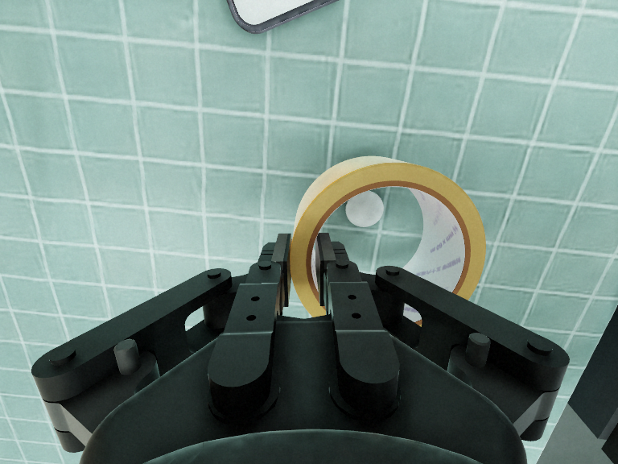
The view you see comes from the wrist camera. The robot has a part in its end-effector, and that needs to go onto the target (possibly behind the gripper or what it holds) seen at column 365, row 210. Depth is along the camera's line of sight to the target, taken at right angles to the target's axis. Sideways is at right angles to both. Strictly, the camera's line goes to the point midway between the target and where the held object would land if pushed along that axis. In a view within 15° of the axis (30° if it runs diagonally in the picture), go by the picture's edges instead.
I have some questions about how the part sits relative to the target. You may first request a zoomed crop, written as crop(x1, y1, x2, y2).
crop(240, 120, 480, 360)
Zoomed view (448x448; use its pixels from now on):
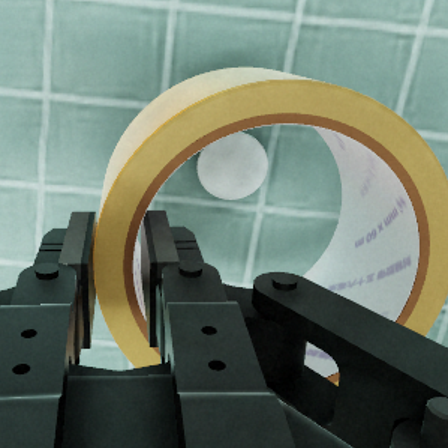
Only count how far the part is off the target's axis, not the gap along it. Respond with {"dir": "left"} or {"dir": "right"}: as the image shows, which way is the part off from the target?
{"dir": "left"}
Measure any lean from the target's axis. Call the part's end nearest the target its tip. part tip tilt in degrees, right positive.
-3.9
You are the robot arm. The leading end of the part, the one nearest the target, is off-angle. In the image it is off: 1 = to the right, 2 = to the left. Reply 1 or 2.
2
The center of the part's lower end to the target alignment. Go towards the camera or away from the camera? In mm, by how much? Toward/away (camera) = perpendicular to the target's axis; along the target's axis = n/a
towards, 0.9 mm
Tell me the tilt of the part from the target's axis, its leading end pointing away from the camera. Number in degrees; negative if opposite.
+3.8
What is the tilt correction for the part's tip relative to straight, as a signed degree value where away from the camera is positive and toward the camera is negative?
-3.8°
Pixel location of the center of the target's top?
(233, 168)
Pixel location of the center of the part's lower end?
(236, 206)
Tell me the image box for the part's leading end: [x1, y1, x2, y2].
[102, 67, 371, 326]
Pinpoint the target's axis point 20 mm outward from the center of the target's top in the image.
(241, 185)
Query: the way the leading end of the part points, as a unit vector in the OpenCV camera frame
[0.00, -0.29, 0.96]
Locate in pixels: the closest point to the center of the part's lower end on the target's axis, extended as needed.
(247, 199)
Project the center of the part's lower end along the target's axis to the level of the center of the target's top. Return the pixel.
(224, 174)
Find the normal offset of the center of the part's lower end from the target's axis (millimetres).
4.5 mm
